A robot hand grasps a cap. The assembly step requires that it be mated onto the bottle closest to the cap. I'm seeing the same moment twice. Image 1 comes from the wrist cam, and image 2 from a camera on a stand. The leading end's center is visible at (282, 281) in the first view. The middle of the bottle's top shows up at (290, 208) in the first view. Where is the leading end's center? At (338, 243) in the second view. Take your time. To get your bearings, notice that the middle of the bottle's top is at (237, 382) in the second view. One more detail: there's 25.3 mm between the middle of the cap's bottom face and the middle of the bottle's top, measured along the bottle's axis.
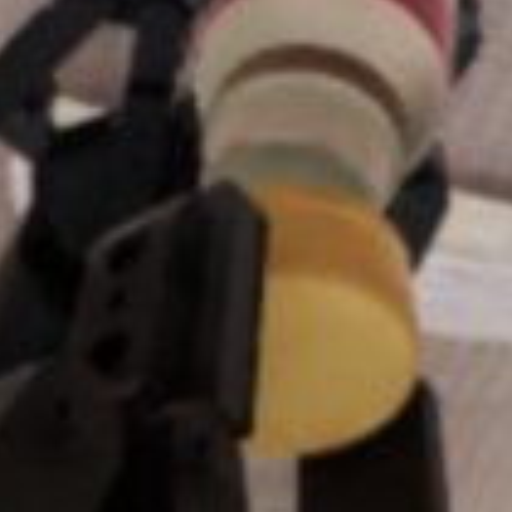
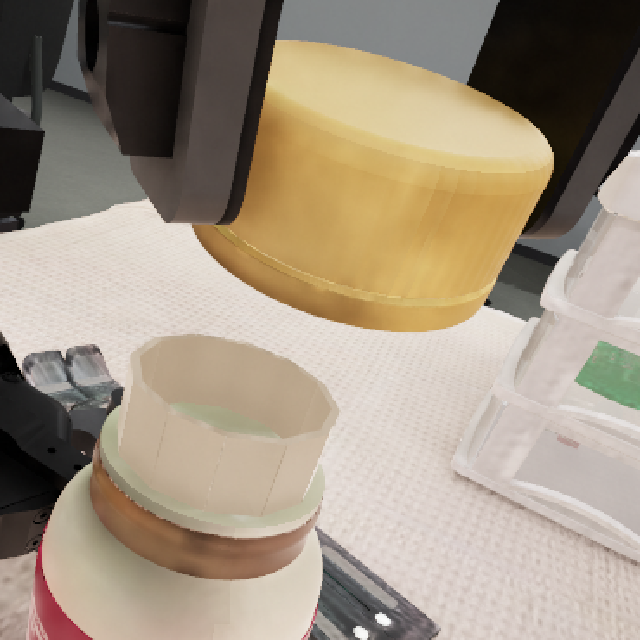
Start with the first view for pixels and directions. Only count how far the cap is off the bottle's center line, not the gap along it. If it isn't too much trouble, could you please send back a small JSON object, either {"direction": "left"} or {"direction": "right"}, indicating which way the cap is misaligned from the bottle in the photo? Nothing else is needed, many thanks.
{"direction": "right"}
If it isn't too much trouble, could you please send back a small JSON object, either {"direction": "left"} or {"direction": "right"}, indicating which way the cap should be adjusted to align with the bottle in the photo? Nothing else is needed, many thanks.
{"direction": "left"}
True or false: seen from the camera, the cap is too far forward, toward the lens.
True
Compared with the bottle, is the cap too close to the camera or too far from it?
Too close
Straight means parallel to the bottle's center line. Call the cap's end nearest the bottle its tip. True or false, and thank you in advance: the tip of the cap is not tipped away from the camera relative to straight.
False
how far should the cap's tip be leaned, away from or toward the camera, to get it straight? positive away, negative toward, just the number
-2°
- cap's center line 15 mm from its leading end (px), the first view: (285, 358)
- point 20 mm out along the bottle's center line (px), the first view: (270, 290)
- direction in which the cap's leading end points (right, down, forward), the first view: [-0.06, -0.56, 0.83]
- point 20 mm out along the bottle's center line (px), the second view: (274, 259)
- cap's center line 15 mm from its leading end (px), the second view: (381, 124)
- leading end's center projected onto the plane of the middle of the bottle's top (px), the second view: (280, 405)
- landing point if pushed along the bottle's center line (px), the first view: (306, 177)
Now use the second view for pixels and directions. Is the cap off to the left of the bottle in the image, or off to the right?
It's off to the right.
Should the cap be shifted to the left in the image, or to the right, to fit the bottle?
It should be shifted to the left.
